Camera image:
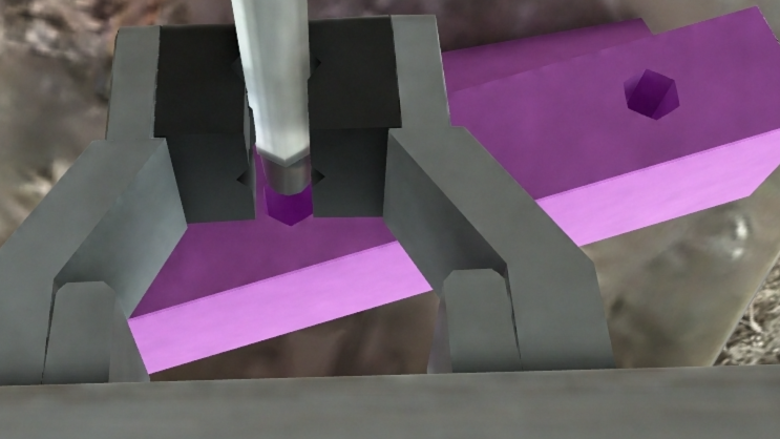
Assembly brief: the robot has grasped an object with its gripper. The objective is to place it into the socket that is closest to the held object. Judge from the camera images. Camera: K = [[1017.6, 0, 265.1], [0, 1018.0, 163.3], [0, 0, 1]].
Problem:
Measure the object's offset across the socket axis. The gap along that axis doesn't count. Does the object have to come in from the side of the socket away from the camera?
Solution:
No

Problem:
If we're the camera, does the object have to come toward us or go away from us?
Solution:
away from us

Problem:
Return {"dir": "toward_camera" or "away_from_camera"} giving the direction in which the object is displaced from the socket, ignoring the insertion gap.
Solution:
{"dir": "toward_camera"}
